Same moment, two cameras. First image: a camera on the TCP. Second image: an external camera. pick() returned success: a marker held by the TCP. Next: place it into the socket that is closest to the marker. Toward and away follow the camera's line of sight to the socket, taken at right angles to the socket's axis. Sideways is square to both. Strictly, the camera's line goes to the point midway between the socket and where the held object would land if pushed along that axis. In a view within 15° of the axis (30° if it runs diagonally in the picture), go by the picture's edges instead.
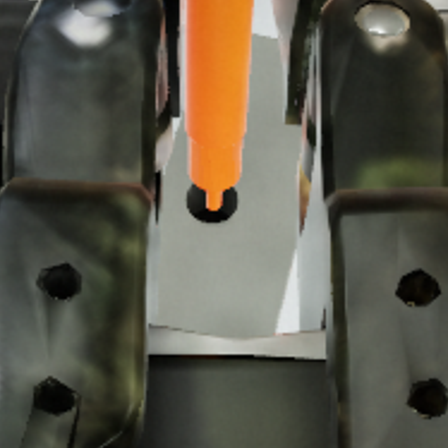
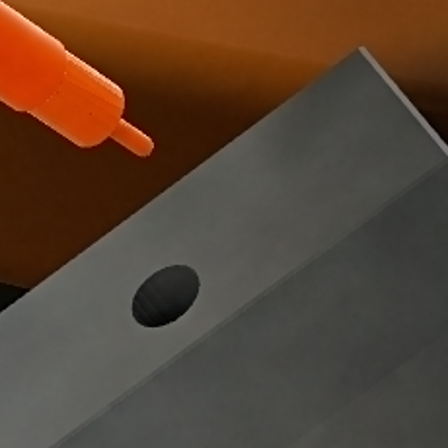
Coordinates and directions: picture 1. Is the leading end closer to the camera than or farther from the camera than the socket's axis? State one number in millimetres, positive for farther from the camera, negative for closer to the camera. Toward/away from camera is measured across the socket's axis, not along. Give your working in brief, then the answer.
Picture 1: leading end at (213, 207), socket at (212, 199)
Picture 2: leading end at (149, 150), socket at (165, 296)
Let g be the gap along the axis, d the offset away from picture 1's camera, and s the offset to the right in picture 1
s ≈ 0.3 mm
In picture 1 it looks -1.3 mm out along the axis: 0.41 g + 0.91 d = -1.3
In picture 2 it looks 14.4 mm out along the axis: 0.75 g - 0.09 d + 0.65 s = 14.4
Solving: g = 17.8 mm, d = -9.5 mm
Answer: -9.5
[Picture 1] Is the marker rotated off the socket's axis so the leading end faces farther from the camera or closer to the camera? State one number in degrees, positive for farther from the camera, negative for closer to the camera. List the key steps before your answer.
Leading end at (213, 207)
30 mm back along its center line: (217, 81)
If it were straight, that would be at (217, 122)
The difference has a component of 44.2 px farther from the camera
At about 6.12 px/mm, that's 44.2 / 6.12 = 7.2 mm
Its back end leans asin(7.2 / 30) = 14° that way, so its leading end points closer to the camera
Answer: -14
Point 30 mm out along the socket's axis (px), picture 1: (215, 122)
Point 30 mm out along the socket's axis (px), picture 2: (41, 142)
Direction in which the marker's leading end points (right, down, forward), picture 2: [0.69, 0.37, 0.62]
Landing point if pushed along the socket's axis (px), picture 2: (219, 241)
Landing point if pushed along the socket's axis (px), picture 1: (211, 248)
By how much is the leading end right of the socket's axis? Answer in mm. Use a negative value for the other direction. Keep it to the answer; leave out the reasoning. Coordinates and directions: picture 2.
9.2
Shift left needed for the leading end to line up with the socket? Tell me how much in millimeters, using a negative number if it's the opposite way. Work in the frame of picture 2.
9.2
